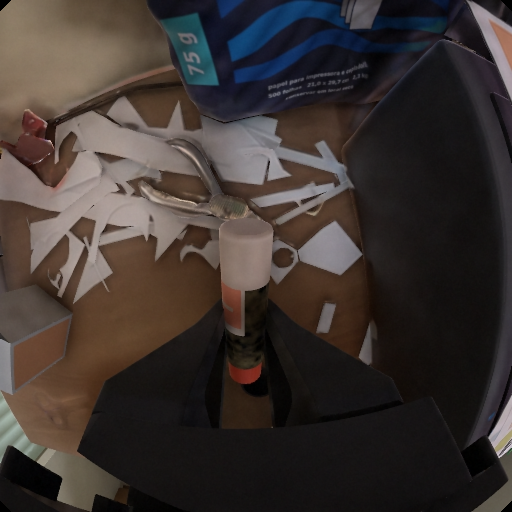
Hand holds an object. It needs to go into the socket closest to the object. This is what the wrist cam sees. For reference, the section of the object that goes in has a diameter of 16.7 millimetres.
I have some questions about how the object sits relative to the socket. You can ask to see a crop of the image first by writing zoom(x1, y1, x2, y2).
zoom(130, 270, 290, 430)
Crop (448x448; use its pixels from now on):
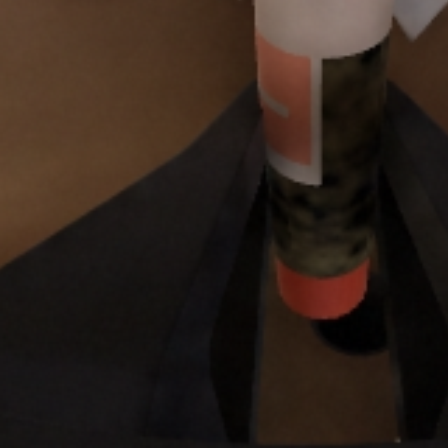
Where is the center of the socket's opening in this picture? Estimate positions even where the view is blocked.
(359, 312)
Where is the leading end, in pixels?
(322, 285)
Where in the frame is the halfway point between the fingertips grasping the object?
(321, 109)
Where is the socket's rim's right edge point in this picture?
(405, 313)
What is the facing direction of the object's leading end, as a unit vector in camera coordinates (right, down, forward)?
[-0.03, 0.88, 0.48]
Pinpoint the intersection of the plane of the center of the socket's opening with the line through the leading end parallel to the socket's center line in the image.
(322, 333)
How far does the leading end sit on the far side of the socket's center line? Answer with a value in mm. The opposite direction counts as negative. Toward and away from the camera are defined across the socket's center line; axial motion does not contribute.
-6.0
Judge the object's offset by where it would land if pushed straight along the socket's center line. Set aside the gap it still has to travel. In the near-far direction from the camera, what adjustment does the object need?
Move it farther from the camera.
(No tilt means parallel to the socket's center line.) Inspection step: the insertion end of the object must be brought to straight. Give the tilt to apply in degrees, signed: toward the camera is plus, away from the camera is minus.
-4°
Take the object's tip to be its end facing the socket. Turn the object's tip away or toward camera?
away
